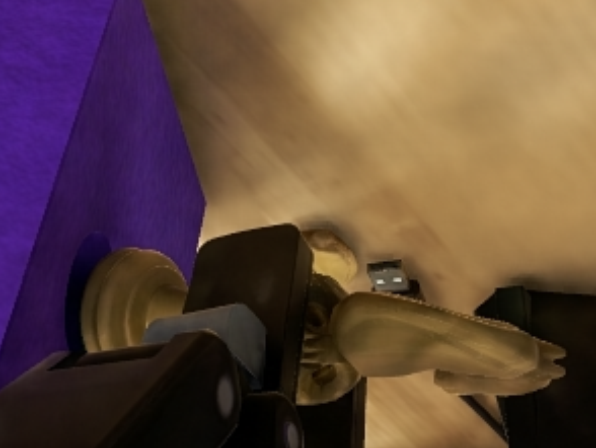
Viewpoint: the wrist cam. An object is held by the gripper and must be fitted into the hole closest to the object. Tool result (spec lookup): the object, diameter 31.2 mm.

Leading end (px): x=125, y=314
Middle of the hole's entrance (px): x=91, y=298
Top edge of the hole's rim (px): x=99, y=231
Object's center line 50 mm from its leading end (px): x=321, y=334
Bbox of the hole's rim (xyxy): [64, 231, 115, 366]
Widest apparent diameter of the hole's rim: 136 px
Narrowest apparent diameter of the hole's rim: 48 px
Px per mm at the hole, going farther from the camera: 1.5
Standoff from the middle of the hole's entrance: 9 mm
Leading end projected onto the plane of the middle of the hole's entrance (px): x=90, y=310
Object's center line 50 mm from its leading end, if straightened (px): x=352, y=343
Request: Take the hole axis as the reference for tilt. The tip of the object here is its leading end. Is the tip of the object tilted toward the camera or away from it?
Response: away
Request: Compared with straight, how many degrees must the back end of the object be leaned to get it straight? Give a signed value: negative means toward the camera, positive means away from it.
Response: +25°
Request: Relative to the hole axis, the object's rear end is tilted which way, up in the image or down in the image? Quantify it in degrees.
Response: Up, 1°
